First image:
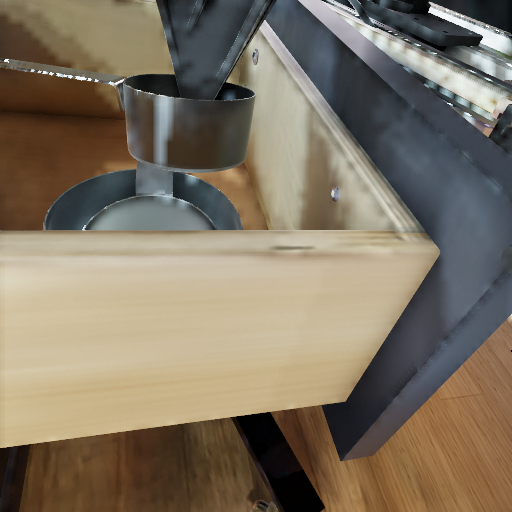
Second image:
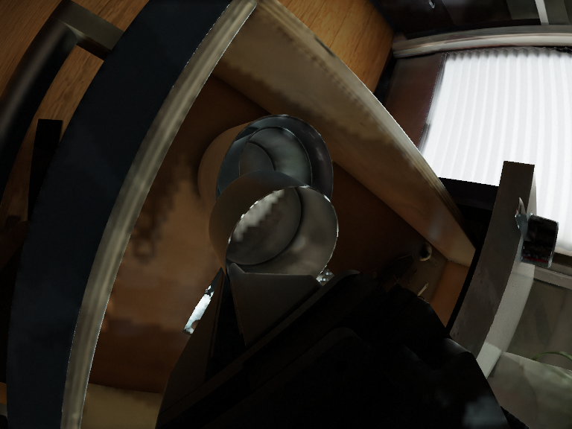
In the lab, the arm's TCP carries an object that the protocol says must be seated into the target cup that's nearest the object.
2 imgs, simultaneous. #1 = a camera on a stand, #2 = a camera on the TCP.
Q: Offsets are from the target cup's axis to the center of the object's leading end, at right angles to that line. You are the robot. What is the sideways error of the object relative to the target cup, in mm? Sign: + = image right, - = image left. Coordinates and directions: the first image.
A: +14 mm

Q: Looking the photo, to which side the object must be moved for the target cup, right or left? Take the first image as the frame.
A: Left

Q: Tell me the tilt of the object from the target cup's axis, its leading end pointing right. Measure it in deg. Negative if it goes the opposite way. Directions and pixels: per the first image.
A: +0.9

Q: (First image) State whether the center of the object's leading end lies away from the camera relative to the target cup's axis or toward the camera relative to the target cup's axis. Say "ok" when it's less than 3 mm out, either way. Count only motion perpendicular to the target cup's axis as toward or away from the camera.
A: Away

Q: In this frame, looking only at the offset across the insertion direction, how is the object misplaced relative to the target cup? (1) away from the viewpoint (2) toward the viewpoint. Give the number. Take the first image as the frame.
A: 1

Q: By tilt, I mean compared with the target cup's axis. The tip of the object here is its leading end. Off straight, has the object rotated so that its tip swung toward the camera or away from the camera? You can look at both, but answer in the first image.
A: Toward the camera

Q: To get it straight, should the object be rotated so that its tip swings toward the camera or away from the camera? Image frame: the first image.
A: Away from the camera
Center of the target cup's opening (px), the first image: (152, 222)
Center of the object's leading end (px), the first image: (187, 154)
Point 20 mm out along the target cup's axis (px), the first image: (152, 184)
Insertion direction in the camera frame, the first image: [-0.18, 0.72, 0.67]
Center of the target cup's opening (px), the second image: (280, 185)
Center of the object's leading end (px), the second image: (259, 220)
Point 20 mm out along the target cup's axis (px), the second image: (301, 189)
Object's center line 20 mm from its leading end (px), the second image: (277, 238)
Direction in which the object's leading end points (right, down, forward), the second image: [-0.48, -0.37, 0.79]
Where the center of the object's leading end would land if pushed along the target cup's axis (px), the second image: (241, 213)
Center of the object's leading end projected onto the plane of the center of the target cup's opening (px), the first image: (184, 190)

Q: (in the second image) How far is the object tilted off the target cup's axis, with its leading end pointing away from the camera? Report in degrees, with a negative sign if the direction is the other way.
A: +2.3

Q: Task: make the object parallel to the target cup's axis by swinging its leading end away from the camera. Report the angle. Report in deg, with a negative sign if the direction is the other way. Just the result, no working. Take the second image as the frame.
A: -2.3

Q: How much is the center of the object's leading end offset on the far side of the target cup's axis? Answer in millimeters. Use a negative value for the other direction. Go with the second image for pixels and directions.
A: -21

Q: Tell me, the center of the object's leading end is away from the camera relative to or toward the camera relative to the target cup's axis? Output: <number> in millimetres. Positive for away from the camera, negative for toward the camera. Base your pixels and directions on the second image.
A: -21

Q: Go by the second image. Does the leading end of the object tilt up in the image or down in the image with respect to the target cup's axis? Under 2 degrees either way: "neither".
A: Up
